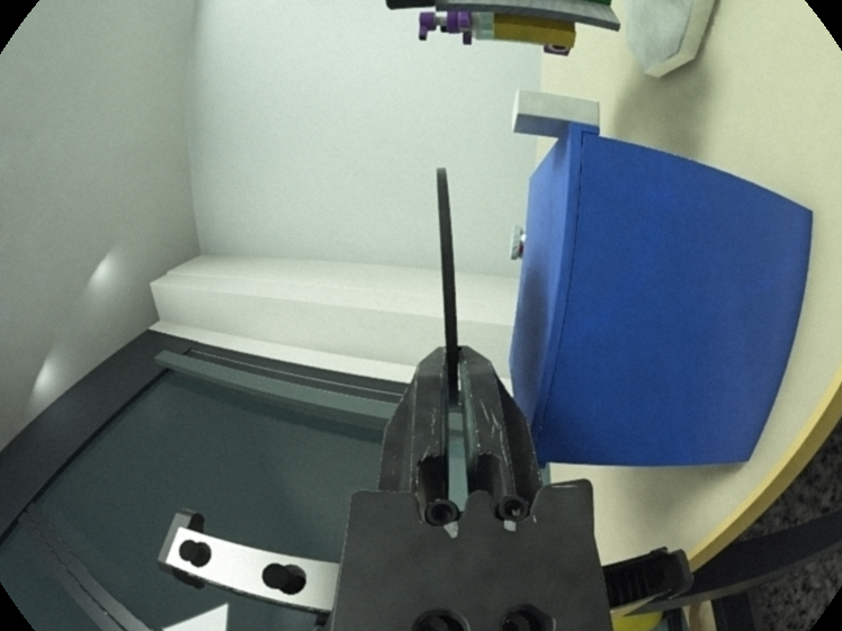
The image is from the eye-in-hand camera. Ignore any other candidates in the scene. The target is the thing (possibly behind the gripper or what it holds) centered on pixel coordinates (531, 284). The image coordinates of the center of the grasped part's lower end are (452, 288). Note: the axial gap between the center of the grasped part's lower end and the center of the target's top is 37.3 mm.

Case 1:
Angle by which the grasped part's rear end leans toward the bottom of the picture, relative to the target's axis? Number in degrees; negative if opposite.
9

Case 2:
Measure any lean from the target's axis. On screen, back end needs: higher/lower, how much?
Higher, 9°

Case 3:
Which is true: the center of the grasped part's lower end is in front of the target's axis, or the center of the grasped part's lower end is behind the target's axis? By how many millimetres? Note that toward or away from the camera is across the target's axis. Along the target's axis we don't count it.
Can't tell exactly from this view: somewhere between 30 mm in front and 13 mm in front. I'd look again from closer, or from another side.

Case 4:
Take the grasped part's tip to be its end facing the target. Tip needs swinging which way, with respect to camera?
Toward the camera.

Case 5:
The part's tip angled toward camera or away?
away

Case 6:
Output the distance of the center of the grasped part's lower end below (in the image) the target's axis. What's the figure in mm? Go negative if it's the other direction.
6
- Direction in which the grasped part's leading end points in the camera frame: [1.00, -0.05, -0.07]
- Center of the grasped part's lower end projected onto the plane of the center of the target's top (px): (537, 298)
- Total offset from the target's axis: 23 mm
